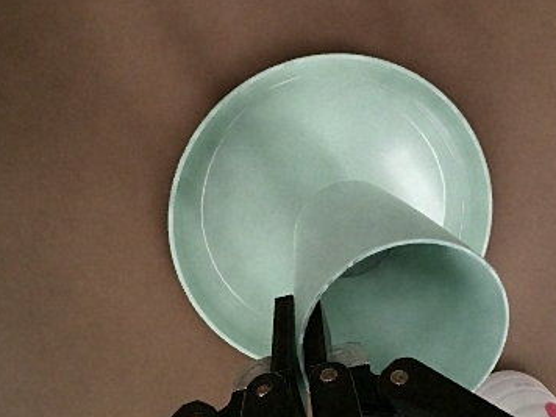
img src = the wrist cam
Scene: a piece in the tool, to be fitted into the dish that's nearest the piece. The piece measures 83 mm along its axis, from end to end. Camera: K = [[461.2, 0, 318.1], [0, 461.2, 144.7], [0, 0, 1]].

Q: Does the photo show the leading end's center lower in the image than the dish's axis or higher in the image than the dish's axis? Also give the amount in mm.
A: 1.2 mm higher

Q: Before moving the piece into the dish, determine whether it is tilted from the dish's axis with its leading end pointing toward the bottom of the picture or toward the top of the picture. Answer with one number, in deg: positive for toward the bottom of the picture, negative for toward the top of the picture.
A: -7

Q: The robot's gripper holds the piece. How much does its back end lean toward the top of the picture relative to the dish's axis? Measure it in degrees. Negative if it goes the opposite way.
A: -7

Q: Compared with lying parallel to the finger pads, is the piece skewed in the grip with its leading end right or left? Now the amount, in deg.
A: 7° left

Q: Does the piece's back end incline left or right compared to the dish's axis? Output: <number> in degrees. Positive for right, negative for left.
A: 2

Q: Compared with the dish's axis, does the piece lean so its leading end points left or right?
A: left

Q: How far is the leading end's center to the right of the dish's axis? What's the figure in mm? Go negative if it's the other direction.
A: 0.6
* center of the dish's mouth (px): (339, 221)
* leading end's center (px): (348, 231)
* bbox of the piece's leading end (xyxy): [293, 179, 400, 280]
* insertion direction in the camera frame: [-0.15, -0.13, 0.98]
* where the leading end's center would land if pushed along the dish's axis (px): (340, 219)
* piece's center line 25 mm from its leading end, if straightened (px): (360, 248)
